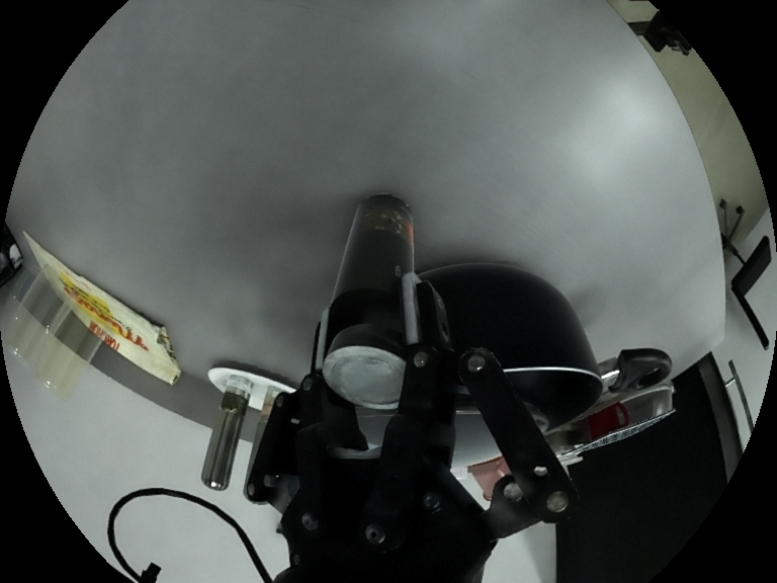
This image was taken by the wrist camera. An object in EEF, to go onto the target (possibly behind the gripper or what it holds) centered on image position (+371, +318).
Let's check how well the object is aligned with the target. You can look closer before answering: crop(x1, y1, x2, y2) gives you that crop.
crop(290, 240, 460, 410)
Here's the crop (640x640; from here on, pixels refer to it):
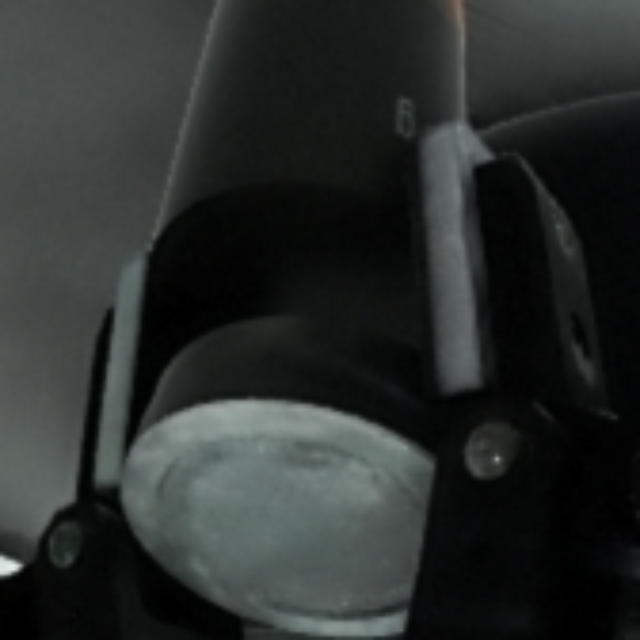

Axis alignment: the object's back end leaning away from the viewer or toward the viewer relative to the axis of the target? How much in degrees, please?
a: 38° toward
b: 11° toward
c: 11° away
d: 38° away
b

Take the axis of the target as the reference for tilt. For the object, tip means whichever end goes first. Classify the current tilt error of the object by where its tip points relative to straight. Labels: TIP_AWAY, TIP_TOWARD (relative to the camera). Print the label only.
TIP_AWAY

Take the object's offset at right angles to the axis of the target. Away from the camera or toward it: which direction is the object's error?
Away from the camera.

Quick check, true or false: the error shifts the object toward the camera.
False

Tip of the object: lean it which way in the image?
Left

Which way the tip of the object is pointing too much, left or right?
It points too much to the right.
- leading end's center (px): [323, 450]
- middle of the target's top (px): [304, 295]
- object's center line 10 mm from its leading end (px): [304, 517]
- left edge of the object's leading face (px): [153, 411]
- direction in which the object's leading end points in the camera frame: [0.17, -0.56, 0.81]
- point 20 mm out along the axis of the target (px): [287, 435]

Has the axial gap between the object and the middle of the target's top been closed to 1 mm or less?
no
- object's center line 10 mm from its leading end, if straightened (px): [316, 528]
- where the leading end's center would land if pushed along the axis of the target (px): [336, 311]
